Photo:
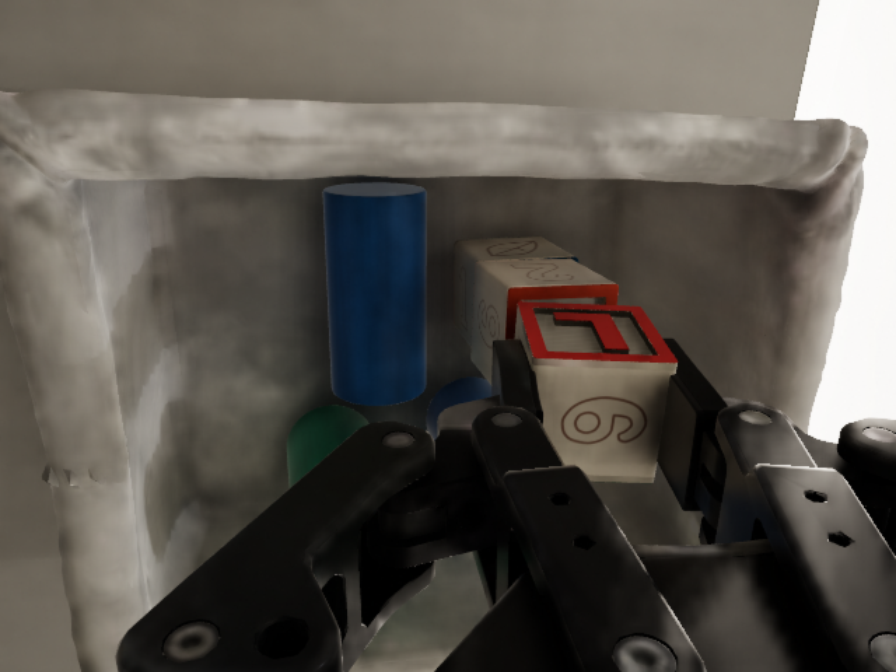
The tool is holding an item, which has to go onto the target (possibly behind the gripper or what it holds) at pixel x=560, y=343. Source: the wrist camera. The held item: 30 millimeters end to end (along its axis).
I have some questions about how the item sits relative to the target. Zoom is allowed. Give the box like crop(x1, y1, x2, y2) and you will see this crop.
crop(460, 190, 710, 440)
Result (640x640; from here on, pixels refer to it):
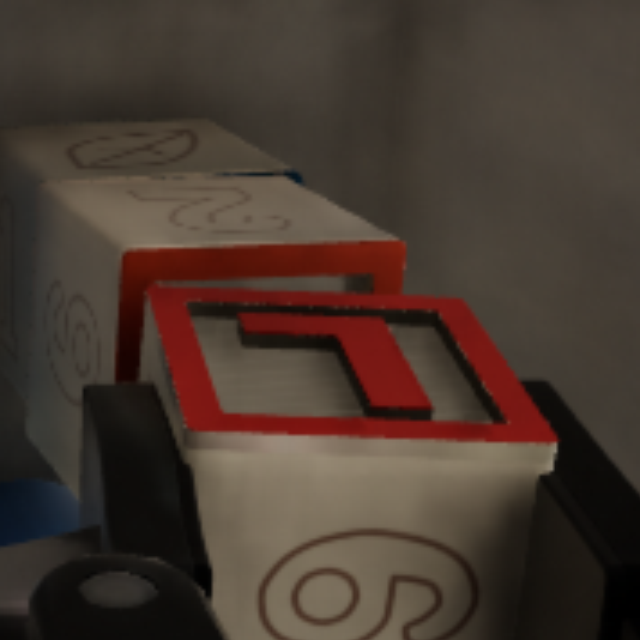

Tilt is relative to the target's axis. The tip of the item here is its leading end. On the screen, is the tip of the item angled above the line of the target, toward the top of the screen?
Yes

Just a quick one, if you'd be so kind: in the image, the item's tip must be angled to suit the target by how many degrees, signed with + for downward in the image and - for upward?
+6°

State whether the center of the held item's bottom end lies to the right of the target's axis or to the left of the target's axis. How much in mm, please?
Right, 0.5 mm

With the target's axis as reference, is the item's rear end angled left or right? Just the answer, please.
Left

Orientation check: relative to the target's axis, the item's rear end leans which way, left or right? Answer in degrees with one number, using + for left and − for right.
13

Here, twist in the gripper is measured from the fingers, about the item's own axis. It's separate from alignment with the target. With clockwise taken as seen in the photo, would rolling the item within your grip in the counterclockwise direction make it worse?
No

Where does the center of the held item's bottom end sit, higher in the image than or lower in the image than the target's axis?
Lower
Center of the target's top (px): (256, 392)
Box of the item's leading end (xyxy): [119, 284, 462, 572]
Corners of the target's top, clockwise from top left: (121, 249), (409, 239), (379, 523), (104, 543)
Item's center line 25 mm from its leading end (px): (335, 570)
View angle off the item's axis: 29 degrees
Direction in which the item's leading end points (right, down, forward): [-0.01, -0.42, 0.91]
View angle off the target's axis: 30 degrees
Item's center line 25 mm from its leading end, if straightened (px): (402, 539)
